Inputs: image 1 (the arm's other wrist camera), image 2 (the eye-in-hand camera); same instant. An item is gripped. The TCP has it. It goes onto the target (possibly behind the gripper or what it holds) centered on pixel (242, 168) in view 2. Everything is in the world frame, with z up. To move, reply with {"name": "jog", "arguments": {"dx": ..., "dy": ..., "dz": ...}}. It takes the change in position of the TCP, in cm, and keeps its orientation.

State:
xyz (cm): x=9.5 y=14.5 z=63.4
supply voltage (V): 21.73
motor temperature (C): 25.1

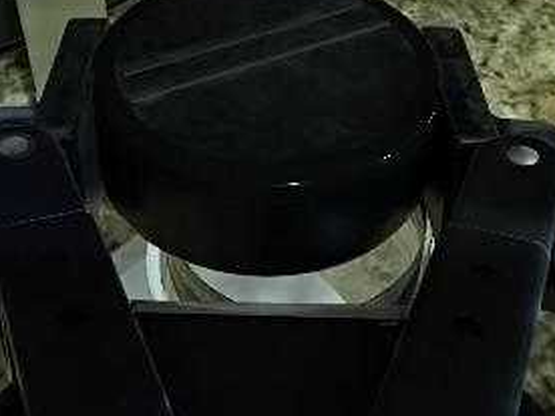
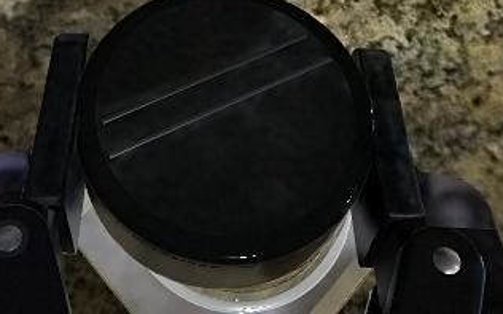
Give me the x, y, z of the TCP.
x=9.5 y=14.5 z=63.4
